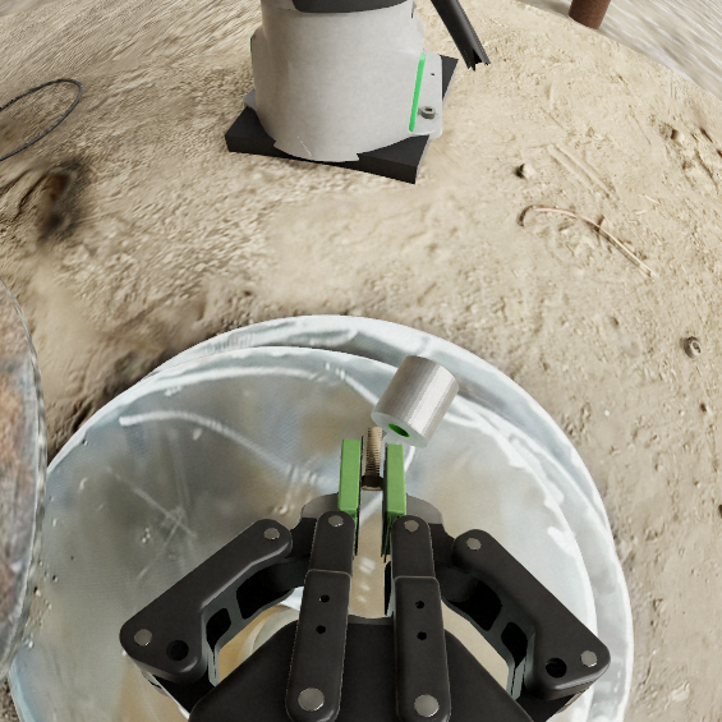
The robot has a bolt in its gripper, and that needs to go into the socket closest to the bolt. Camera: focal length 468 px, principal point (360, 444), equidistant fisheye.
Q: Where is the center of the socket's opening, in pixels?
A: (398, 430)
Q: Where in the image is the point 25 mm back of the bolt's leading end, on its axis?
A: (371, 489)
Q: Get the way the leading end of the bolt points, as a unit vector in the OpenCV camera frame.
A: [0.08, -0.97, 0.24]
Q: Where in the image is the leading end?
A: (375, 428)
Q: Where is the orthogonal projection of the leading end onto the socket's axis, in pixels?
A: (395, 436)
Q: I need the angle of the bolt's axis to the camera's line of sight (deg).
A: 74°
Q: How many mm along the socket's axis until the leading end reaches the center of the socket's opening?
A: 2.9 mm
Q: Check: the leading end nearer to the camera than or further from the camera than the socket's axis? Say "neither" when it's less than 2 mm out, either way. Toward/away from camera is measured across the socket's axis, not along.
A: Further
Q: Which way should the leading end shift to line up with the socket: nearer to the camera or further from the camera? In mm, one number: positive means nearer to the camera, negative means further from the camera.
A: 4.1
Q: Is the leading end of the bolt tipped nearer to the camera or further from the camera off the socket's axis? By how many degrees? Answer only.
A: Further, 3°
